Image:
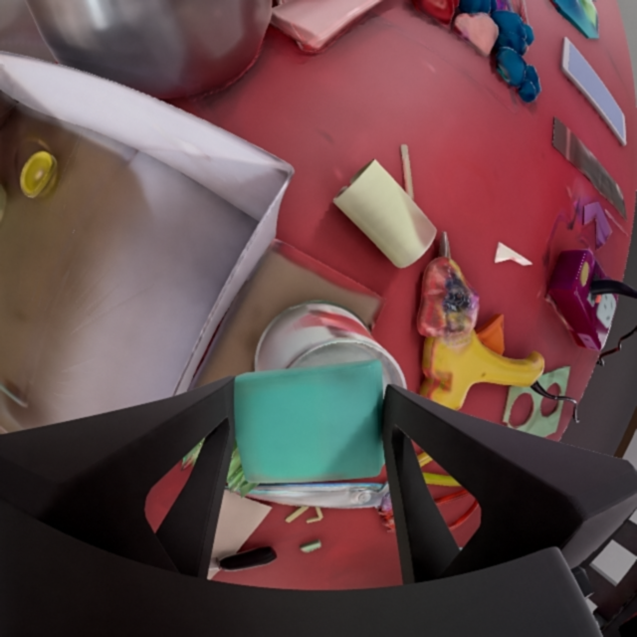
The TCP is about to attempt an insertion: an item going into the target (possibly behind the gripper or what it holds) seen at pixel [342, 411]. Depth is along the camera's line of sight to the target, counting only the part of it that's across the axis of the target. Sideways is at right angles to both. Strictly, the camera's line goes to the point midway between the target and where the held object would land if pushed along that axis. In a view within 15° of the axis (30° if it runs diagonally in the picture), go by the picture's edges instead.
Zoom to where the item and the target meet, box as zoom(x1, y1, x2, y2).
zoom(170, 260, 480, 570)
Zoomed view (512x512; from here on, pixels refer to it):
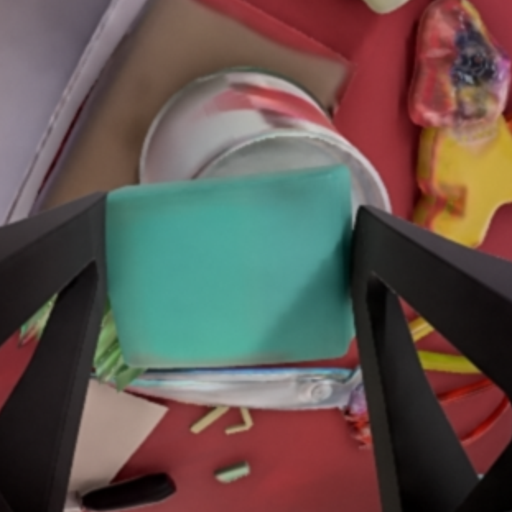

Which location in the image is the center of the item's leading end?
(241, 269)

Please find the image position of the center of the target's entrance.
(284, 249)

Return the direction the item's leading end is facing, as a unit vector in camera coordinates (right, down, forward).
[-0.03, -0.10, 0.99]

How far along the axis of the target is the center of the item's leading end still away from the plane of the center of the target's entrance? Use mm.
7 mm

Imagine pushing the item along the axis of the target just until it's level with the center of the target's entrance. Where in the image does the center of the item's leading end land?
(235, 255)

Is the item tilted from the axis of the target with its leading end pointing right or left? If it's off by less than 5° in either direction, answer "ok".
Right

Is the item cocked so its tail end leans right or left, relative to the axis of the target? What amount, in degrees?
Left, 8°

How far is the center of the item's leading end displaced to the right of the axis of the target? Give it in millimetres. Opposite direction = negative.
-10

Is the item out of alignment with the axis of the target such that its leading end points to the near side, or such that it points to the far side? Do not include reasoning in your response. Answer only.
Far side

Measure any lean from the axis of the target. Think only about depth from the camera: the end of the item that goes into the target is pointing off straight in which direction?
Away from the camera
